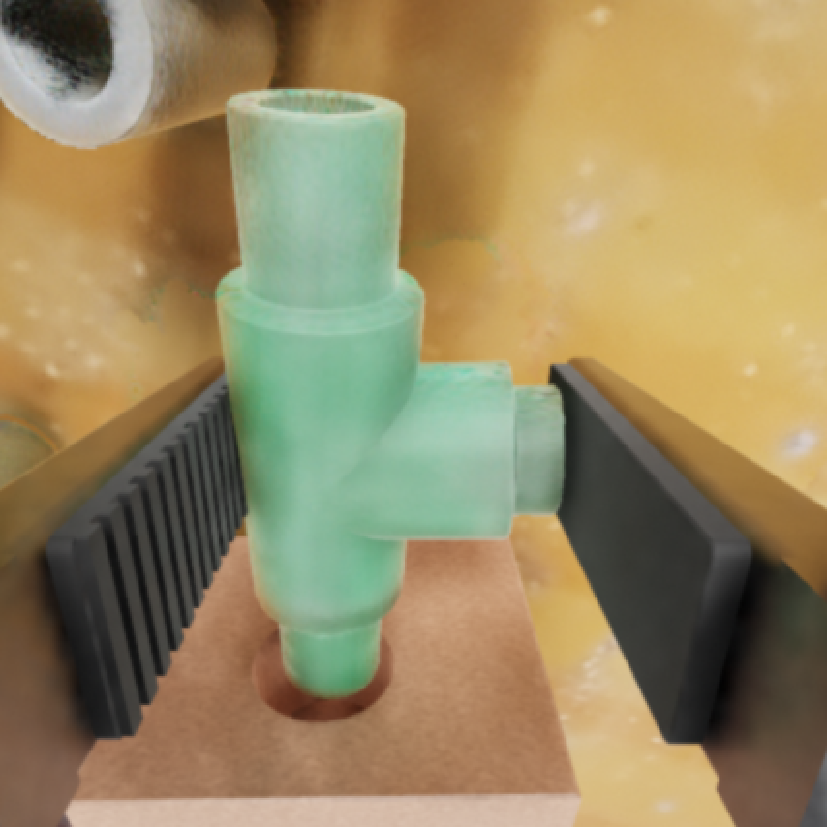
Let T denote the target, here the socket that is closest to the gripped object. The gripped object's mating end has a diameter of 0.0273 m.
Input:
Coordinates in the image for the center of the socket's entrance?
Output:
[323, 663]
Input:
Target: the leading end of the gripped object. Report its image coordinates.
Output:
[331, 659]
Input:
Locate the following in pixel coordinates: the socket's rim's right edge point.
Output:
[394, 657]
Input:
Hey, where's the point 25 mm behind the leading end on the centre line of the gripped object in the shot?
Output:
[327, 576]
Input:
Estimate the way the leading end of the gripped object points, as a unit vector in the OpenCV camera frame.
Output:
[-0.04, 0.76, 0.65]
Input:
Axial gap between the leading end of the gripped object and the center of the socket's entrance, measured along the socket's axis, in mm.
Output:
1.2 mm
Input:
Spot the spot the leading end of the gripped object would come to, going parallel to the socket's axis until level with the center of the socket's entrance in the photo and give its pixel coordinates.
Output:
[331, 663]
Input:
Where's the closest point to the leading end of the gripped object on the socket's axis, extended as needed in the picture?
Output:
[323, 659]
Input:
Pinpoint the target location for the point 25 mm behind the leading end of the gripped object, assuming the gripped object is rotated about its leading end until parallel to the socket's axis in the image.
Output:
[326, 567]
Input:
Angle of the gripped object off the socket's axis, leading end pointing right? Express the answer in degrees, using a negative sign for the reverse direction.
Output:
0
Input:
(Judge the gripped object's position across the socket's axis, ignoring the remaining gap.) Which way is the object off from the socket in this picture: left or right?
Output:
right
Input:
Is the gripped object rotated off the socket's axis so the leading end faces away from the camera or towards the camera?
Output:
away
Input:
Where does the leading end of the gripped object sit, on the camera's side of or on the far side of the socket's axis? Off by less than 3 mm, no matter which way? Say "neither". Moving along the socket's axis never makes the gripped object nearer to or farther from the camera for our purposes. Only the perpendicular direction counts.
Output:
neither
